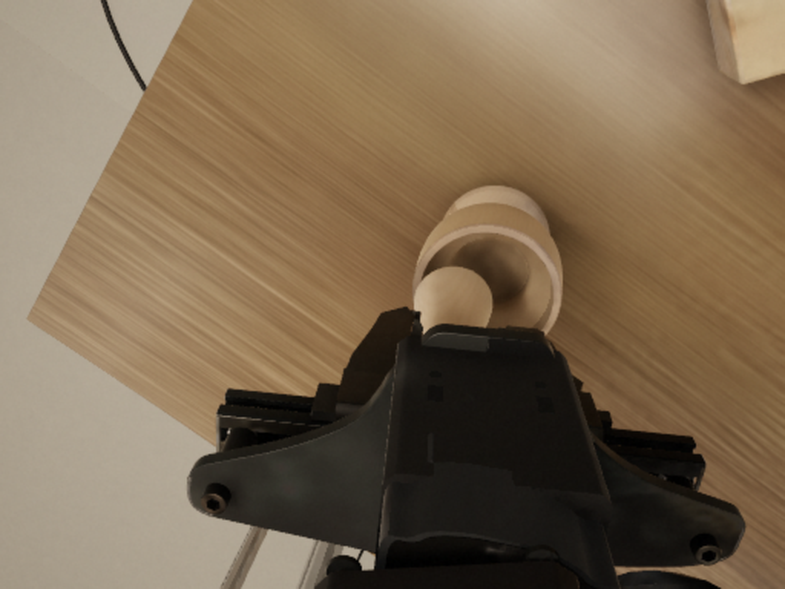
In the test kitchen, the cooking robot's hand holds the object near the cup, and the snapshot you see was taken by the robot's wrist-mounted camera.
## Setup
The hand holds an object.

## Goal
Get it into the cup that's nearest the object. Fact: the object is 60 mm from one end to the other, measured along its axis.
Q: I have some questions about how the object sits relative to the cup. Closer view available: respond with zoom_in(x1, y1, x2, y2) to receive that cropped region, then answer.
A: zoom_in(250, 100, 560, 410)
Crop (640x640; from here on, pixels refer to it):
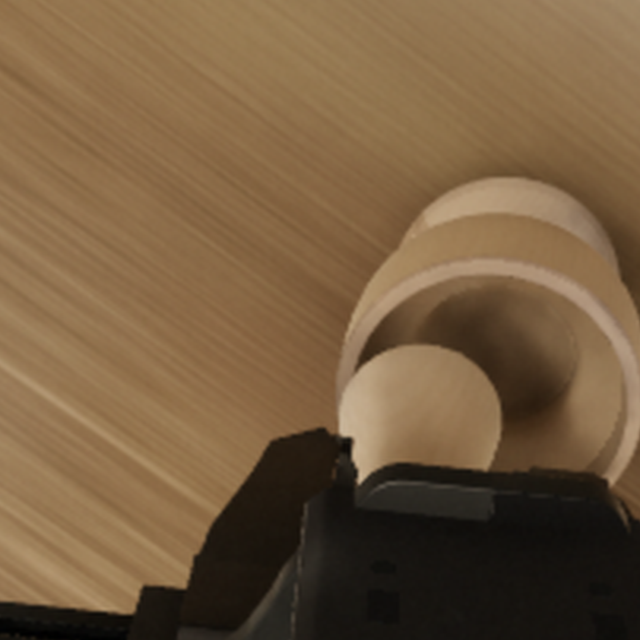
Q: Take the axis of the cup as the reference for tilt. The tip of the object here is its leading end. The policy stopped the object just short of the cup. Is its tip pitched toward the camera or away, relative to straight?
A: Its tip is pitched away from the camera.
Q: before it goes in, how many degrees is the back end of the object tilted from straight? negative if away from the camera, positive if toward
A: +4°
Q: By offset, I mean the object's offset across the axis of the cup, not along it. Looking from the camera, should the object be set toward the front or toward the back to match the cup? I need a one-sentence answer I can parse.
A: It should be set toward the front.
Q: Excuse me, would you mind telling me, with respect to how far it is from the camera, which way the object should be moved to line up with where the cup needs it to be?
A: Nearer the camera
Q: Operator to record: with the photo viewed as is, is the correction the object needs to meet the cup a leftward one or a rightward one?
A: Rightward
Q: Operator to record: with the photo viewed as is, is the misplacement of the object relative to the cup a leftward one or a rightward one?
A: Leftward
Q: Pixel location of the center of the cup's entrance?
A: [487, 404]
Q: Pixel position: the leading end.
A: [419, 420]
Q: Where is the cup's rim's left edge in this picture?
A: [352, 380]
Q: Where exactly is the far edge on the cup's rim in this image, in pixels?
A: [464, 524]
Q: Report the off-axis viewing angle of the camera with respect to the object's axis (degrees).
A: 21°
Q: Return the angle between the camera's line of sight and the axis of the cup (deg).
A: 23°
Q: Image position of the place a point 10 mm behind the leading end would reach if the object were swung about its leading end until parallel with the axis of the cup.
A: [413, 448]
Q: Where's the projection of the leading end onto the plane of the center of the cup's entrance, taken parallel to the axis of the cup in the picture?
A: [422, 411]
